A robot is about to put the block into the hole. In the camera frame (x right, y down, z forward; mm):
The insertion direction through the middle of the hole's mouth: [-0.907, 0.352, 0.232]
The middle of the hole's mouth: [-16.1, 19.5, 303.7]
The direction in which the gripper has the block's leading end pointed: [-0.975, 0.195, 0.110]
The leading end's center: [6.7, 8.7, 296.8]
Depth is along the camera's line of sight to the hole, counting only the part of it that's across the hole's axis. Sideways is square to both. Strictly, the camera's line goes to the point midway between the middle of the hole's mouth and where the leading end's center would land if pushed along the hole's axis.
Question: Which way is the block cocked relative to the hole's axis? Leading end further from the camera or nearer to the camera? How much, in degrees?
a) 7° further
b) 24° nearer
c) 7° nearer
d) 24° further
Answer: c

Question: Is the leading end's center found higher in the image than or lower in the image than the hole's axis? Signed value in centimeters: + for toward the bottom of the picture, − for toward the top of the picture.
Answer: -0.18

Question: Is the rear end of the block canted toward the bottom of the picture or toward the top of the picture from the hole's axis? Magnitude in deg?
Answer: 10° down

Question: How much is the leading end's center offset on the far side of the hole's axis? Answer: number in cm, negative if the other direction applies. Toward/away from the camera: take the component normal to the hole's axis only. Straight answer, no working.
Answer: -0.10
